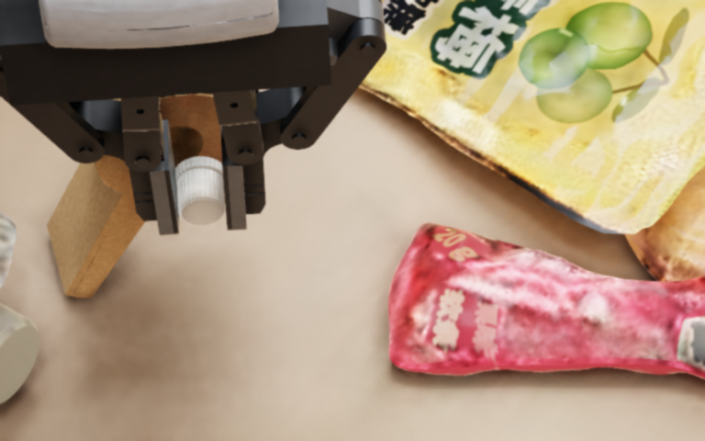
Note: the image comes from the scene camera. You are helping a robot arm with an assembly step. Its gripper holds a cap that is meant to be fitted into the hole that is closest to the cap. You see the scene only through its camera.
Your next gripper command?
Tilt the cap's back end 12° to the right, pivoting on its leading end. Move the cap 6.6 mm to the left and 5.5 mm nearer to the camera. Then push it straight in.

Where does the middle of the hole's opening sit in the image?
(172, 148)

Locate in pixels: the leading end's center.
(199, 171)

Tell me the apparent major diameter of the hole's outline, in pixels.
64 px

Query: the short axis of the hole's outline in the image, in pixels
40 px

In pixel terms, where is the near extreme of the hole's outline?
(166, 128)

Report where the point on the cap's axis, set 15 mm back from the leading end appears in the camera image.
(201, 205)

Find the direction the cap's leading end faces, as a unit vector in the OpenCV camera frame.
[-0.06, -0.80, 0.60]

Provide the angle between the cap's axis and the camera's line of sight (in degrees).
52°

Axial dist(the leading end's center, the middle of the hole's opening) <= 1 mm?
no

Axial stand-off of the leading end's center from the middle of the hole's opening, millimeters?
9.0 mm

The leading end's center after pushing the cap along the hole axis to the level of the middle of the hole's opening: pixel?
(193, 151)

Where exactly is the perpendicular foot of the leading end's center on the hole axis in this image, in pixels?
(178, 167)
